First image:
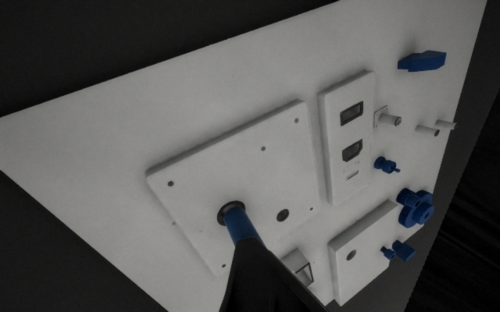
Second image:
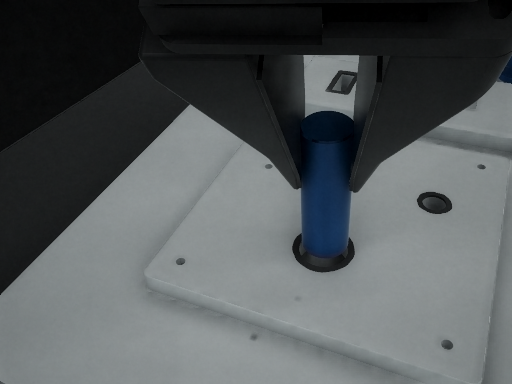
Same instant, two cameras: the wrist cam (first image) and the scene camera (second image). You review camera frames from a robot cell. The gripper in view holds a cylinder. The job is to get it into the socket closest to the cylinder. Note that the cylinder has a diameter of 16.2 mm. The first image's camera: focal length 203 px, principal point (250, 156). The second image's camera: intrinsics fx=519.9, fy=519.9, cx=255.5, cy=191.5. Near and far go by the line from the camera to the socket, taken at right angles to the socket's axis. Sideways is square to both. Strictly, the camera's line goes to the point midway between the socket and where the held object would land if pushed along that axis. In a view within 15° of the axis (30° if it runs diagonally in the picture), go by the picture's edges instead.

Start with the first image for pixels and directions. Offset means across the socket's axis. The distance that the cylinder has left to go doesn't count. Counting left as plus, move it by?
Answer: 1.0 mm
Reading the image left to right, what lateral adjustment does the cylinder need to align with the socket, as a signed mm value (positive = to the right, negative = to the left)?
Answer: -1.0 mm
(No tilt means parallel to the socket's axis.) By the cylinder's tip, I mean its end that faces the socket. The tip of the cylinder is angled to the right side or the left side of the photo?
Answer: It is angled to the right side.
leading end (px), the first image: (234, 215)
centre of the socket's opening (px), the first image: (231, 213)
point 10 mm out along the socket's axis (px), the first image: (236, 222)
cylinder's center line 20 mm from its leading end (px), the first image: (244, 236)
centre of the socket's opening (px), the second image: (323, 248)
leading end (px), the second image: (324, 241)
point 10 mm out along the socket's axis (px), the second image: (324, 228)
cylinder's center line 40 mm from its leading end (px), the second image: (326, 152)
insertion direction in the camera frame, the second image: [0.06, 0.76, 0.64]
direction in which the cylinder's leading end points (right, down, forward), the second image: [0.08, 0.73, 0.68]
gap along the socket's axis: 2.6 mm
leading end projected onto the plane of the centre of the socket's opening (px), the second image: (324, 246)
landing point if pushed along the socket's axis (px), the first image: (232, 213)
